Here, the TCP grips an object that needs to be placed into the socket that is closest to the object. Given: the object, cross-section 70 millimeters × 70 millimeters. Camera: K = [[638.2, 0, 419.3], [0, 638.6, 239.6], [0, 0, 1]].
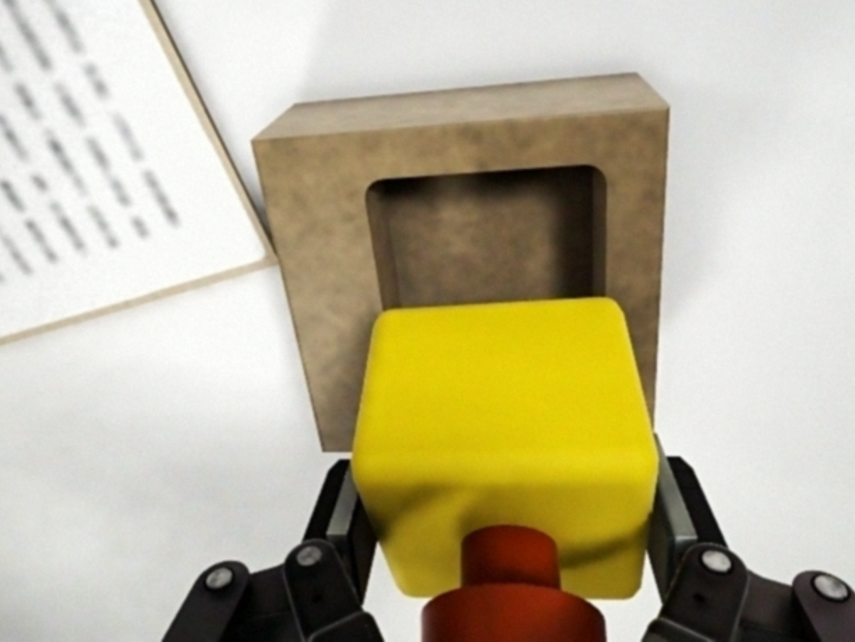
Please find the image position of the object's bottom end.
(501, 373)
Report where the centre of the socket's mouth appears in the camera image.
(489, 279)
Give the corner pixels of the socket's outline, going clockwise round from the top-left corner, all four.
(361, 180), (606, 162), (605, 368), (392, 374)
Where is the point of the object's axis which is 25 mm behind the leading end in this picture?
(504, 442)
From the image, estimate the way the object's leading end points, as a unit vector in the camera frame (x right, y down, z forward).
[0.07, -0.63, 0.77]
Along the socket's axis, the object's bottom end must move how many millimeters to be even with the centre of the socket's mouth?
10.2 mm
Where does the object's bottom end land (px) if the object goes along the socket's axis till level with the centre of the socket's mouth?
(501, 354)
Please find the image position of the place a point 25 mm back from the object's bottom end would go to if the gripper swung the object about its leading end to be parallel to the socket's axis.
(502, 428)
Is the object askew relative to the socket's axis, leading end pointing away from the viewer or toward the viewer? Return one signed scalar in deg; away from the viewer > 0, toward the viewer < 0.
-14.0
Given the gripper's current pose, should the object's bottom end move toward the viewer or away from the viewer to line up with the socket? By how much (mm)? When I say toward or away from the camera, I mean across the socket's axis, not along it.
28.2 mm toward
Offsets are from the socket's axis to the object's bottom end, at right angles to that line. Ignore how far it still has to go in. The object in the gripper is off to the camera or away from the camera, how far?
Away from the camera, 28.2 mm.
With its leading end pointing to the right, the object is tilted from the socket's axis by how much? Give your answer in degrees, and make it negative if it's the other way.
-1.5
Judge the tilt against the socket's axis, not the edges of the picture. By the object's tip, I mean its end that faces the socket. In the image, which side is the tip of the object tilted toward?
Left
